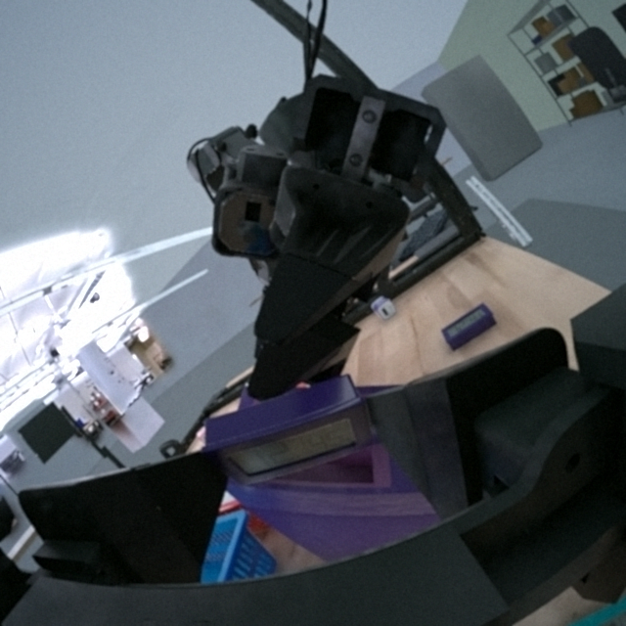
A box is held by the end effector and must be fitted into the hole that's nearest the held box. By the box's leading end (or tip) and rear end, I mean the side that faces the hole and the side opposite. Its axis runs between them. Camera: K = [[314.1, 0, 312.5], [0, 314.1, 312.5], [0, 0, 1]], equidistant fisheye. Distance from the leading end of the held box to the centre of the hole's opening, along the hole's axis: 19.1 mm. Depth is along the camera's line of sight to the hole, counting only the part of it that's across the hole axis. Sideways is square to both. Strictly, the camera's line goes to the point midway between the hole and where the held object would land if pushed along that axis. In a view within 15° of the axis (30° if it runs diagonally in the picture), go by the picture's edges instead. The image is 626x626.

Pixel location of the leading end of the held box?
[302, 453]
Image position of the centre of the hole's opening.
[309, 464]
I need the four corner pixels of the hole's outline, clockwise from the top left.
[253, 444], [375, 448], [374, 483], [245, 475]
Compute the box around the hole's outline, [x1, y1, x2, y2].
[245, 444, 375, 483]
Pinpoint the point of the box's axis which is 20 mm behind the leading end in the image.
[287, 430]
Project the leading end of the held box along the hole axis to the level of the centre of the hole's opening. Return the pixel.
[310, 470]
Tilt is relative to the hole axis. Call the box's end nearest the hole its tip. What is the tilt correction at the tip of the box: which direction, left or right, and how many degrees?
Left, 4°
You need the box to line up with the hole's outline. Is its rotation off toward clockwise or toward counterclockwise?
It's off toward counterclockwise.
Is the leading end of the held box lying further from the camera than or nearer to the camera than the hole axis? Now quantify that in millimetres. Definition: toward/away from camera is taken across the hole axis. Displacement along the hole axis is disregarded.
3.2 mm nearer
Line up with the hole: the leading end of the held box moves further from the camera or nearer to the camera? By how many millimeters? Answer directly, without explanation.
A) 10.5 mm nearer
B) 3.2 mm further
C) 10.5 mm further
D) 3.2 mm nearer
B
